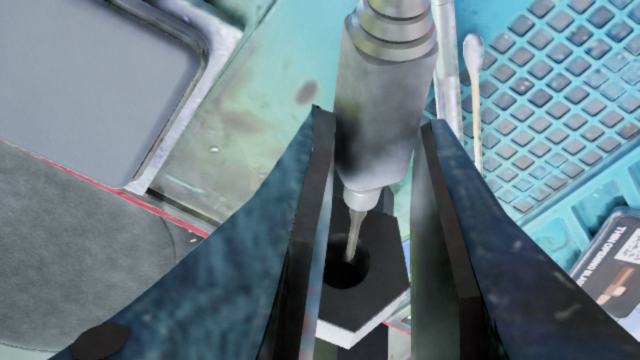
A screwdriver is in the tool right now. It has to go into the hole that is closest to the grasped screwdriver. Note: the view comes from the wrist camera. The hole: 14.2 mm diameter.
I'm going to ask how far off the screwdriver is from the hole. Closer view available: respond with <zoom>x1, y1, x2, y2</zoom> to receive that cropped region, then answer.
<zoom>240, 120, 430, 310</zoom>
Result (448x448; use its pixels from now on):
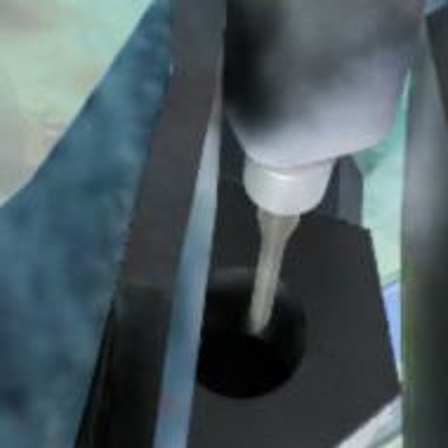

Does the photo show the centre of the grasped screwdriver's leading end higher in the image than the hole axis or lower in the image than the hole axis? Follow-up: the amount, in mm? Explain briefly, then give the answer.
Leading end at (257, 326), hole at (241, 332)
Gap along the axis ≈ 7.2 mm
Pushed straight in, it lands at (256, 339)
Its miss has a component of 7.7 px toward the bottom of the picture
Scale that way ≈ 9.31 px/mm
Offset = 7.7 / 9.31 = 0.8 mm
Answer: 0.8 mm lower

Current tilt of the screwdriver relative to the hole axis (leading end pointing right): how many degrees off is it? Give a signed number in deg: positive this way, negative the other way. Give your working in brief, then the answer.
Leading end at (257, 326)
50 mm back along its center line: (318, 1)
If it were straight, that would be at (276, 194)
The difference has a component of 48.0 px right
At about 13.29 px/mm, that's 48.0 / 13.29 = 3.6 mm
Its back end leans asin(3.6 / 50) = 4° that way, so its leading end points left
Answer: -4

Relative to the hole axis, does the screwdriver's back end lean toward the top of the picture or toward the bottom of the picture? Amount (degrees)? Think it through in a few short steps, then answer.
Leading end at (257, 326)
50 mm back along its center line: (318, 1)
If it were straight, that would be at (276, 194)
The difference has a component of 205.3 px toward the top of the picture
At about 12.55 px/mm, that's 205.3 / 12.55 = 16.4 mm
Its back end leans asin(16.4 / 50) = 19° that way, so its leading end points toward the bottom of the picture
Answer: 19° up
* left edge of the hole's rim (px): (174, 332)
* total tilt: 20°
